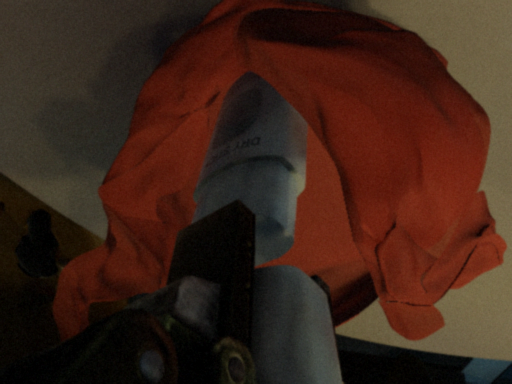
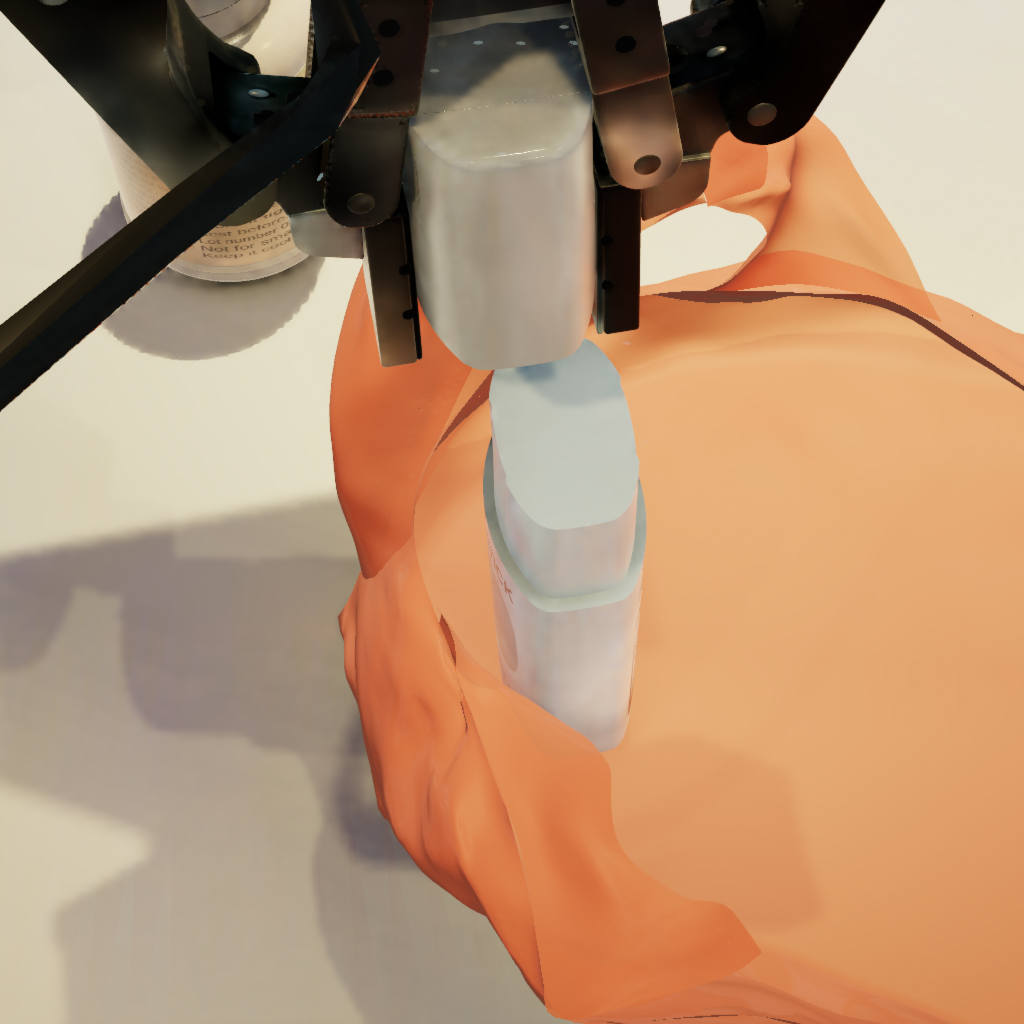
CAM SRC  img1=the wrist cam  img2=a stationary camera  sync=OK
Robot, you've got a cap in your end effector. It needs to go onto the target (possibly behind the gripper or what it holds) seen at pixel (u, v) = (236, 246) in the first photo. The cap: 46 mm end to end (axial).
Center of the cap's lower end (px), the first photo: [240, 313]
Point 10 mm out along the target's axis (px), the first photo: [231, 271]
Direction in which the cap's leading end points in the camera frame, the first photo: [-0.02, -0.64, 0.76]
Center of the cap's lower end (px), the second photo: [502, 267]
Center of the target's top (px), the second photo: [563, 429]
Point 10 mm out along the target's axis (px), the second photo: [562, 399]
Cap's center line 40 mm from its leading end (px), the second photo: [491, 83]
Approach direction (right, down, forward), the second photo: [0.03, 0.48, 0.88]
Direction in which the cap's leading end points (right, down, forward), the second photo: [0.04, 0.61, 0.79]
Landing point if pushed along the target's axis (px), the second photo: [508, 372]
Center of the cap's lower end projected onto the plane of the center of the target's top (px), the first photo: [255, 221]
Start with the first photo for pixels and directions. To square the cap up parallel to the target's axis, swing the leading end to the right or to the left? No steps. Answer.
Right
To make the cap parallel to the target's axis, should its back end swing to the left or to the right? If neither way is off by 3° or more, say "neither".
Left
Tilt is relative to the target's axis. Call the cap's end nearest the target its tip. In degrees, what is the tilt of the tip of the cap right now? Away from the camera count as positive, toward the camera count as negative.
+6°
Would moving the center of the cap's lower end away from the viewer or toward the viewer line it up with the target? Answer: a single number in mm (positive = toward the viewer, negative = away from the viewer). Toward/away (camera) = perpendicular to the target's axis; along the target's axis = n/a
-14.9
